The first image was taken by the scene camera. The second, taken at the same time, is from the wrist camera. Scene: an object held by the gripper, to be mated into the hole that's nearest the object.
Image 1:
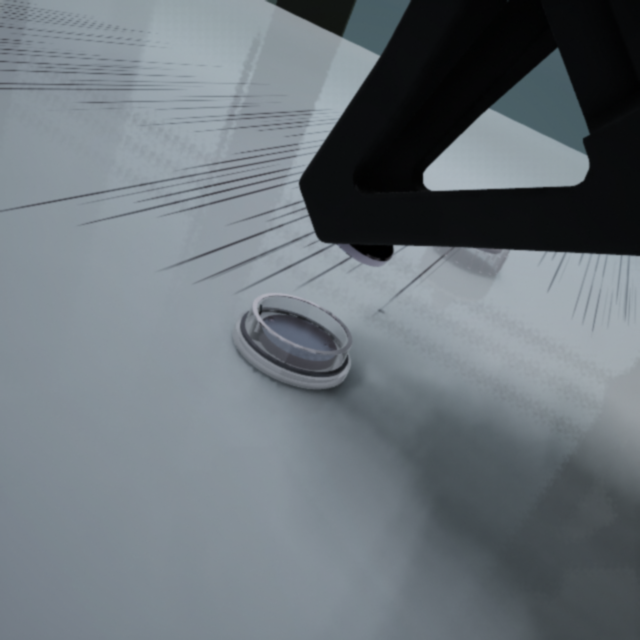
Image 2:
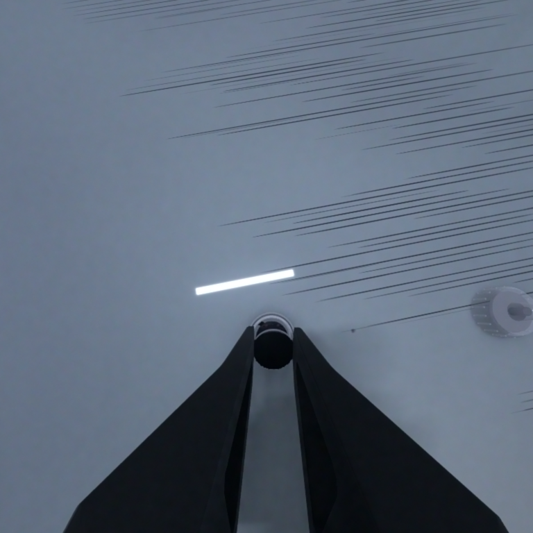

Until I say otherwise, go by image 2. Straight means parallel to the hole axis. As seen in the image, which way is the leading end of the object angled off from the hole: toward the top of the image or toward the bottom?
top
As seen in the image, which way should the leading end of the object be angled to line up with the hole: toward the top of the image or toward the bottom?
bottom
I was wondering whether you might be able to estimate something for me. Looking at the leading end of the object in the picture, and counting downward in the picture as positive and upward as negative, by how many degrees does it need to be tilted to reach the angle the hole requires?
+20°
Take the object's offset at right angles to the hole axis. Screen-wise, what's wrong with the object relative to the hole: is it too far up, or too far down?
It's too far down on the screen.
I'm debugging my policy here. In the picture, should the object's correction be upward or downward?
Upward
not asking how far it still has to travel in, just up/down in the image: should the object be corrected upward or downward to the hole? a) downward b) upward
b
